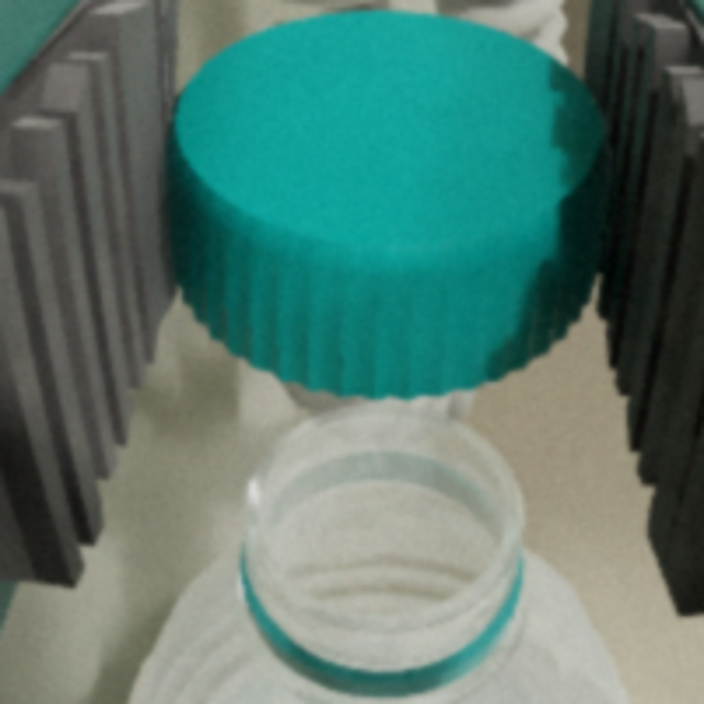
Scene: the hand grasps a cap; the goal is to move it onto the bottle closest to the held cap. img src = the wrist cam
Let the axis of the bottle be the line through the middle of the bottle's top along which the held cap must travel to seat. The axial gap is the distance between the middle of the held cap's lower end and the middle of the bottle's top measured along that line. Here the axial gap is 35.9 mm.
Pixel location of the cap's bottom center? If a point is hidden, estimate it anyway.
[385, 241]

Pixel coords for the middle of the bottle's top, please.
[382, 505]

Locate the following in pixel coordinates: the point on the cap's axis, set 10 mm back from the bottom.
[388, 132]

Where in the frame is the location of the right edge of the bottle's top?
[525, 504]

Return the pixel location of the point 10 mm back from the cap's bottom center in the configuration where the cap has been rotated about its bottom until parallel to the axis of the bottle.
[387, 136]

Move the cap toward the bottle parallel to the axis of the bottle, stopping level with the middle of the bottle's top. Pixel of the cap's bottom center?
[381, 500]

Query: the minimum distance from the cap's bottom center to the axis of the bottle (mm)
0.6 mm
